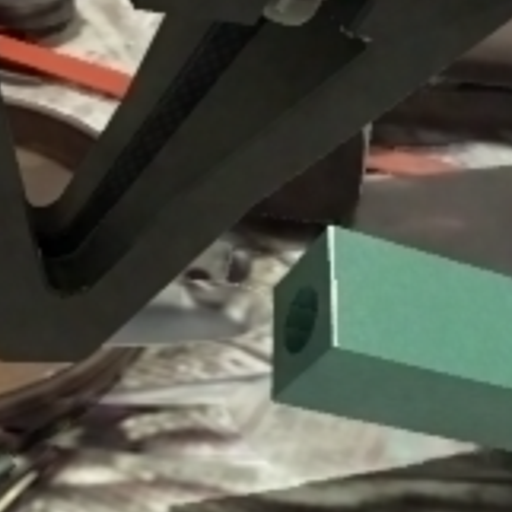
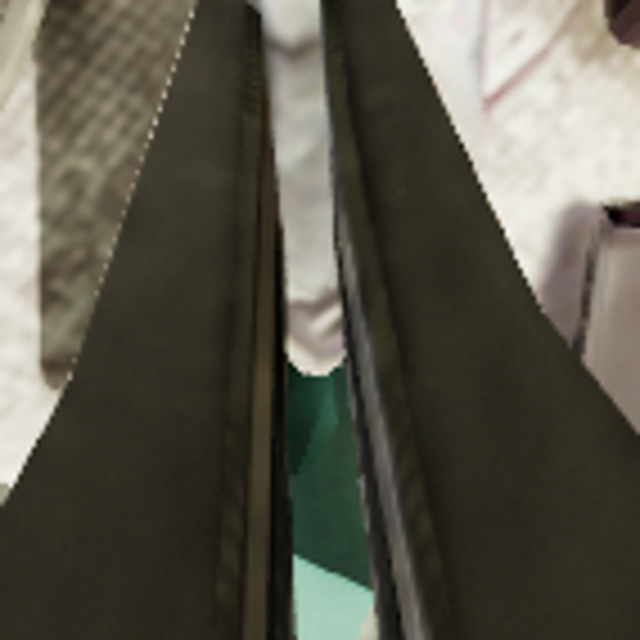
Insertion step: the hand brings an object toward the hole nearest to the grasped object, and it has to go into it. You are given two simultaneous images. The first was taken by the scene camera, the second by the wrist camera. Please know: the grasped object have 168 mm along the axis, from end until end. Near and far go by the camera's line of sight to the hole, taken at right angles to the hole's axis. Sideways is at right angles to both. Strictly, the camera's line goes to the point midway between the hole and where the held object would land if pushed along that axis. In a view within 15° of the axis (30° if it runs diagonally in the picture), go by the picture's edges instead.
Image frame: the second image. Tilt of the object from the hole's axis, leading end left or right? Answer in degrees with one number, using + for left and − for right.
-14
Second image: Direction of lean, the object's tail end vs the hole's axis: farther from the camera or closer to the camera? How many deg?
1 degree farther
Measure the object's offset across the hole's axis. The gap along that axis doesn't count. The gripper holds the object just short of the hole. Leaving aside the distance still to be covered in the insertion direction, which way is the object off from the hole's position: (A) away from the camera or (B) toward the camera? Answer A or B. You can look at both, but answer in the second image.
A
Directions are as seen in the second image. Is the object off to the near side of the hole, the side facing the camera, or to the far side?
far
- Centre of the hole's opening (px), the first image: (300, 319)
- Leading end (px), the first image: (269, 310)
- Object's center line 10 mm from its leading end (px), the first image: (207, 310)
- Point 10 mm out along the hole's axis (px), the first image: (238, 304)
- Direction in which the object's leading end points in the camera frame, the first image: [0.97, 0.03, 0.25]
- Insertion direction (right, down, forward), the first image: [0.96, 0.26, 0.14]
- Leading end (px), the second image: (317, 350)
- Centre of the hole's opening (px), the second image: (278, 399)
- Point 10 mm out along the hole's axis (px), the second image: (297, 342)
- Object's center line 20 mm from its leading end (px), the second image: (305, 199)
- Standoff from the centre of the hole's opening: 4 mm
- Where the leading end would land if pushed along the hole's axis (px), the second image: (310, 370)
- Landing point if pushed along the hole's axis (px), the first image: (291, 315)
